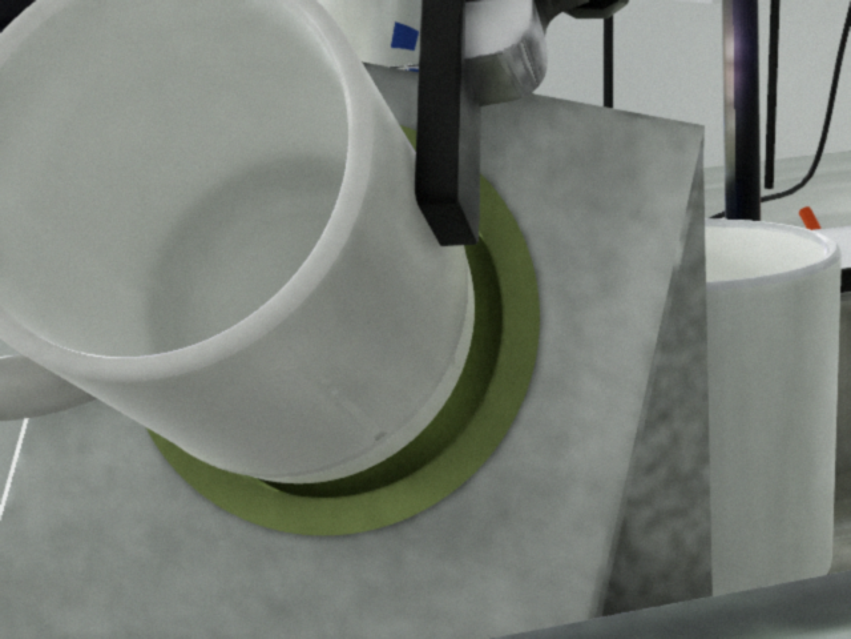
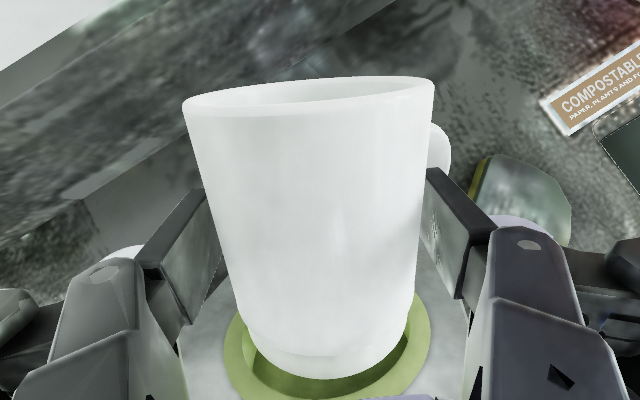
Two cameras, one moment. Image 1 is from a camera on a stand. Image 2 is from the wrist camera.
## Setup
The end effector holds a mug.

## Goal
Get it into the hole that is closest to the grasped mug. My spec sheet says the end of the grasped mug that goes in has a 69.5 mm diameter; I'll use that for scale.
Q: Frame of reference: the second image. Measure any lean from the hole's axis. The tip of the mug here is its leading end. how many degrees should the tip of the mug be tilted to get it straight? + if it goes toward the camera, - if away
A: +7°
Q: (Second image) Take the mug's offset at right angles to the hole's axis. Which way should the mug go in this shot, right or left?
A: It should go left.
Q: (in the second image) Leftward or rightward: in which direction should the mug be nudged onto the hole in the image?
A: Leftward
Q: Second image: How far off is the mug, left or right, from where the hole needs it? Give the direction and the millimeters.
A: 2 mm right
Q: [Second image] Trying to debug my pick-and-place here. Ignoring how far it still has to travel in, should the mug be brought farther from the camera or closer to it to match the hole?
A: Closer
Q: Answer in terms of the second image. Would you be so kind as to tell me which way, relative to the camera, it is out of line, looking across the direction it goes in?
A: Away from the camera
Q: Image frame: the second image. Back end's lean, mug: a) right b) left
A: a
